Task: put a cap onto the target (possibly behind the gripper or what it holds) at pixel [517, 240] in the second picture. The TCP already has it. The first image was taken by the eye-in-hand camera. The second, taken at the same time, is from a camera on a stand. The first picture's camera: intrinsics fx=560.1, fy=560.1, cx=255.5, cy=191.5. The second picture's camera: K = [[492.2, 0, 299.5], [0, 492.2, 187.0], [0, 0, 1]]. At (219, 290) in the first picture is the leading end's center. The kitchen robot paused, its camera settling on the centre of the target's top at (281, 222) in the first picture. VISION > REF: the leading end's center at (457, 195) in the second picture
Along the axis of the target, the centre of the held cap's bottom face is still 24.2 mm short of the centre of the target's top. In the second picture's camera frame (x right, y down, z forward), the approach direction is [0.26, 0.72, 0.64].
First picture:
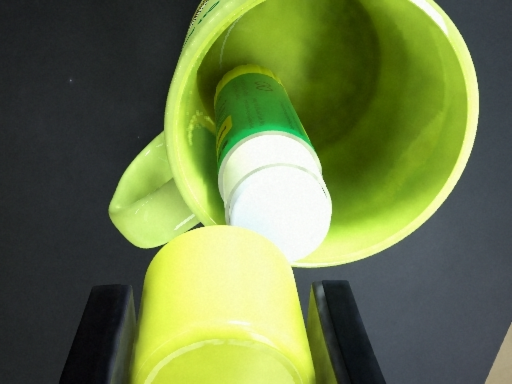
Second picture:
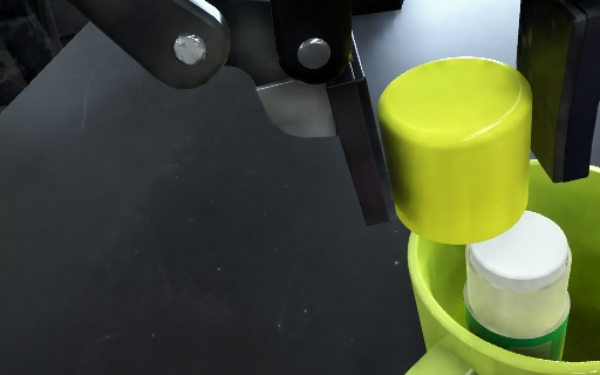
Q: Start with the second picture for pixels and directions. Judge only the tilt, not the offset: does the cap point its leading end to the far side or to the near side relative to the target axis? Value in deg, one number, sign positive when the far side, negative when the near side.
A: 1
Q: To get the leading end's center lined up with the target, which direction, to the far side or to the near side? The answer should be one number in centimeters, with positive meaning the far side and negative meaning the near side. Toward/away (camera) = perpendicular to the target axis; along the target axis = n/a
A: 0.7
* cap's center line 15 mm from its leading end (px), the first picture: (221, 339)
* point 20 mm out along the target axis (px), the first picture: (291, 267)
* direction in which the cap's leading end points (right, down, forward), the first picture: [-0.07, -0.44, 0.90]
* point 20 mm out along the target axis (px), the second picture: (518, 187)
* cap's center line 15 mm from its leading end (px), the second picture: (454, 148)
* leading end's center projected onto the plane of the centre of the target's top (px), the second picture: (462, 258)
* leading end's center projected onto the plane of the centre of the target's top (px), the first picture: (218, 232)
